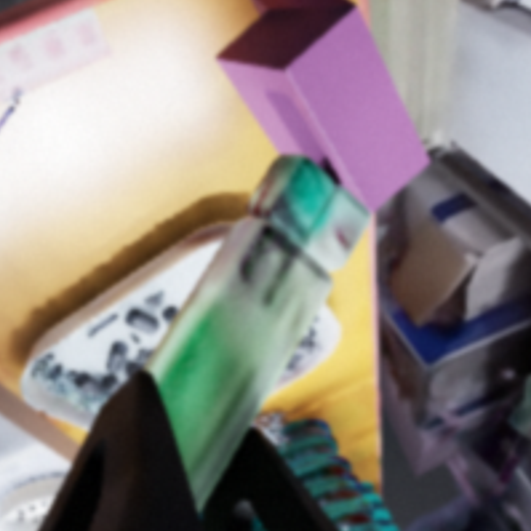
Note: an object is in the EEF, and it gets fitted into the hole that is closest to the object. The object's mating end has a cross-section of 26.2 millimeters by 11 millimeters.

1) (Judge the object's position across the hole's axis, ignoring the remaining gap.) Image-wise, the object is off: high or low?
Low
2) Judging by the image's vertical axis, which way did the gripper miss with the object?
Down
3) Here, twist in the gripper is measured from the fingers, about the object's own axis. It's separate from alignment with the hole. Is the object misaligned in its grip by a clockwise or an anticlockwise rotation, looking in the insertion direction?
Clockwise
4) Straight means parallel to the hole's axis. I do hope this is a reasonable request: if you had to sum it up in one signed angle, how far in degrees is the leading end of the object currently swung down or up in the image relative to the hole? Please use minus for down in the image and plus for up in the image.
+16°
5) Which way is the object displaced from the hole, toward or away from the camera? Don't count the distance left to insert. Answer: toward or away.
toward
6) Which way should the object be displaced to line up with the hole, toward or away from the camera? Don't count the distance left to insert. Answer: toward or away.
away
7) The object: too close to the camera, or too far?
Too close
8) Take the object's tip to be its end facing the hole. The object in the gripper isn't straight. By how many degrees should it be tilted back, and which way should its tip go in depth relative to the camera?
6°, tip toward the camera
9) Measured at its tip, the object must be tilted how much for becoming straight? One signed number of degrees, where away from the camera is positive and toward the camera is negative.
-6°
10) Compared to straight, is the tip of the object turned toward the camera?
No
